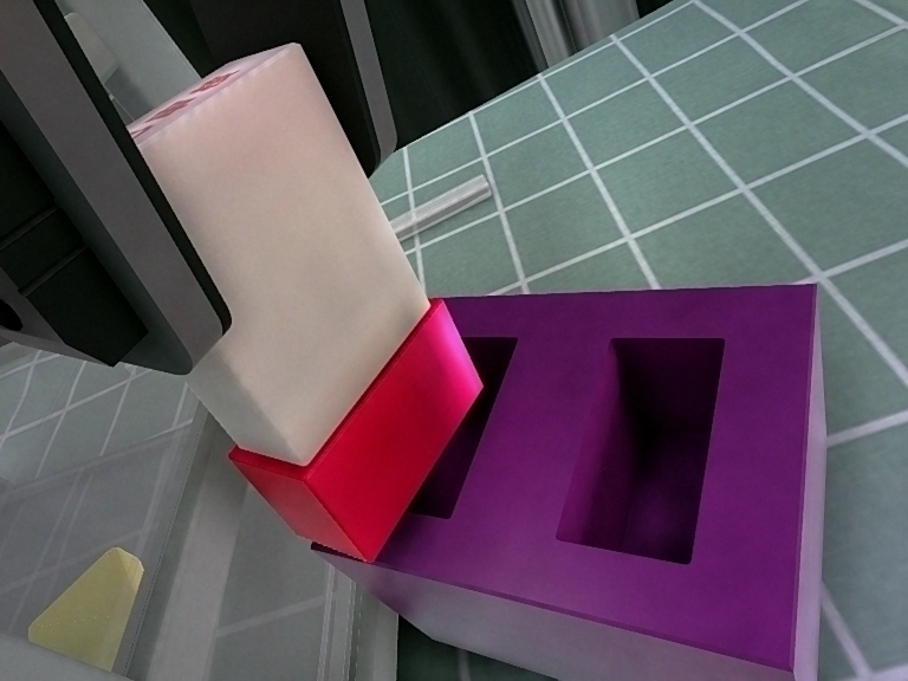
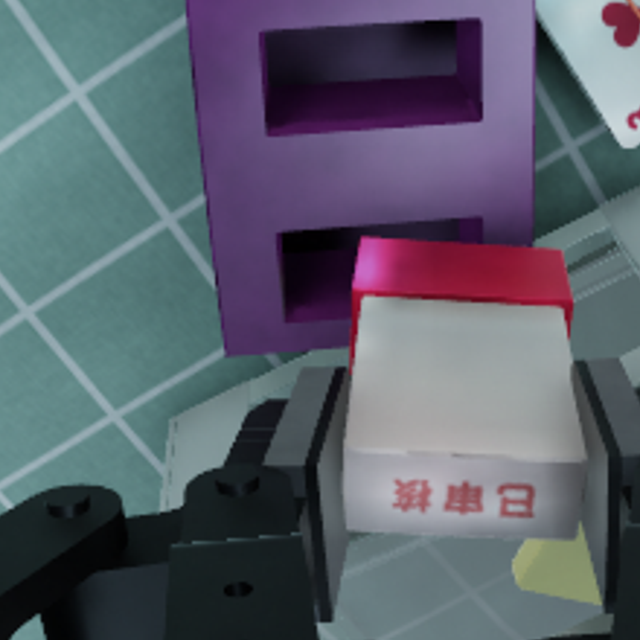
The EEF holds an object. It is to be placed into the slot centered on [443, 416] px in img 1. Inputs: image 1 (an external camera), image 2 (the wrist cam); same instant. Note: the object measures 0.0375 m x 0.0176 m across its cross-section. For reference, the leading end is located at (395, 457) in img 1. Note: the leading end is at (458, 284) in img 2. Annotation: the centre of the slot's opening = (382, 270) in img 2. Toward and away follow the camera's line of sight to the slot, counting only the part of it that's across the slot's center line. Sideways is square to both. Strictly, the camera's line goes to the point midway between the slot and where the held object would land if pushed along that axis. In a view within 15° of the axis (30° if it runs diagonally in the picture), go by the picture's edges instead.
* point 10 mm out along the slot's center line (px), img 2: (387, 295)
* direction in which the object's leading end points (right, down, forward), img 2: [-0.03, -0.39, 0.92]
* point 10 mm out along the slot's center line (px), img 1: (419, 386)
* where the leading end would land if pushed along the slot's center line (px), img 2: (452, 265)
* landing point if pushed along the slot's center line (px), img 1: (415, 479)
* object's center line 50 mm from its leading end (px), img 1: (237, 212)

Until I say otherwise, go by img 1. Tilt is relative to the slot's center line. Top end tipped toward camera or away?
away
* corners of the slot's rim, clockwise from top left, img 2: (274, 232), (483, 216), (483, 306), (284, 323)

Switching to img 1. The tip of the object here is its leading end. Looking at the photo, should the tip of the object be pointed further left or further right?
It should be pointed further right.

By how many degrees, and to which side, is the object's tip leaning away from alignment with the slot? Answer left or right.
7.3 degrees, left
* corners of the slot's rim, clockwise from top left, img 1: (437, 337), (519, 337), (450, 519), (360, 502)
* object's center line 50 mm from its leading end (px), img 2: (462, 439)

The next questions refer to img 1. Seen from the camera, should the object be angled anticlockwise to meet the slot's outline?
Yes

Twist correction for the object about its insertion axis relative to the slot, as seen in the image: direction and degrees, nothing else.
counterclockwise 5.1°

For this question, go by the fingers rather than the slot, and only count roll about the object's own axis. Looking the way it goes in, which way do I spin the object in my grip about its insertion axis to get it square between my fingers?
Counterclockwise

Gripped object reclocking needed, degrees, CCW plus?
+5.9°

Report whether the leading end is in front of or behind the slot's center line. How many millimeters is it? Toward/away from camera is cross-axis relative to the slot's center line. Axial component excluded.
in front, 7.6 mm

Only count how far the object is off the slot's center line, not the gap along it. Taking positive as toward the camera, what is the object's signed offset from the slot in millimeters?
+7.6 mm
